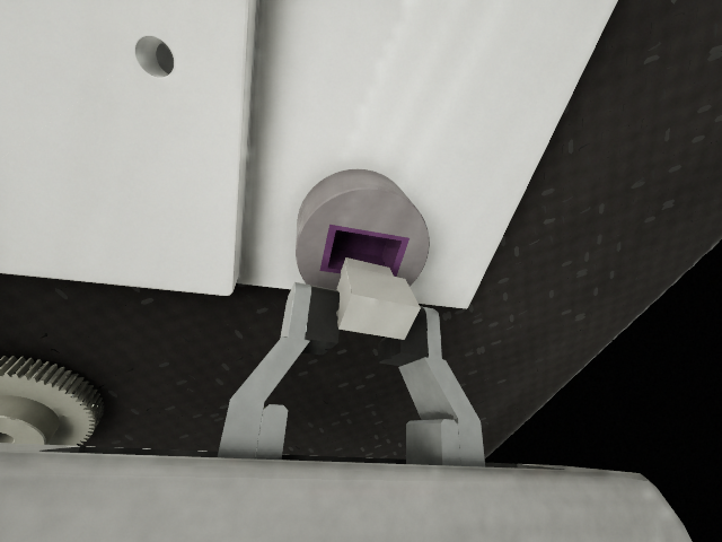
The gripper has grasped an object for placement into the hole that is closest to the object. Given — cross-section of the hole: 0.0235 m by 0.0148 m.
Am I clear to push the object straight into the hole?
No. Turn the object 5 degrees counterclockwise, as seen from its tail end. Shift the object 2 mm right and 5 mm closer to the camera. Then slide it straight in.
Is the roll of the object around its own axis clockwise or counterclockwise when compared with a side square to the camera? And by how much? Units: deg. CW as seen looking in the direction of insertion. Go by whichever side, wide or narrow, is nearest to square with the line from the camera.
35 degrees clockwise
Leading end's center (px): (364, 272)
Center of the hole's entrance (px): (364, 254)
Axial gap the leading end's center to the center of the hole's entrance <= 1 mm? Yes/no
No
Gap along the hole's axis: 3 mm
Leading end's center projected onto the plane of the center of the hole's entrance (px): (363, 268)
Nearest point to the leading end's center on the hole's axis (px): (365, 258)
